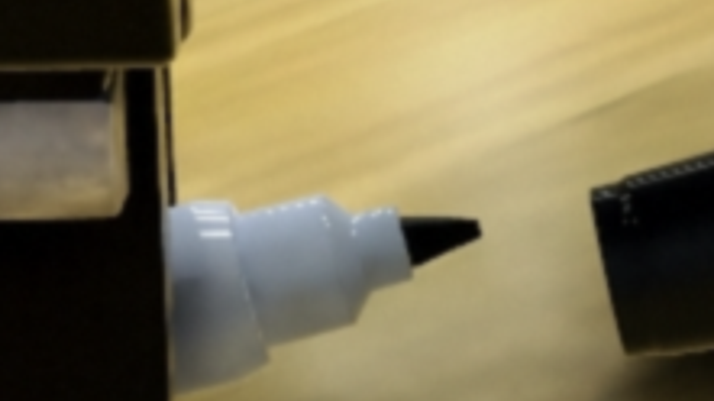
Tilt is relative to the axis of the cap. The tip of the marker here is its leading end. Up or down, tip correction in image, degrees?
Down 2.3°
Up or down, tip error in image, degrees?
Up 2.3°
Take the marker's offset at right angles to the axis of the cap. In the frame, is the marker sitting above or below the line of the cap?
Above
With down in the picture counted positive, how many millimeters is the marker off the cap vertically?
-7 mm
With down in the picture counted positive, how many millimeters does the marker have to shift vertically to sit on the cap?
7 mm
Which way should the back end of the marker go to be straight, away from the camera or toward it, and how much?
Away from the camera, 4.3 degrees.
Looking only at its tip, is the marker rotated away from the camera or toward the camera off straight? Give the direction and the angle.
Away from the camera, 4.3°
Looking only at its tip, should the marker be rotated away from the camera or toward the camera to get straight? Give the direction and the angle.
Toward the camera, 4.3°
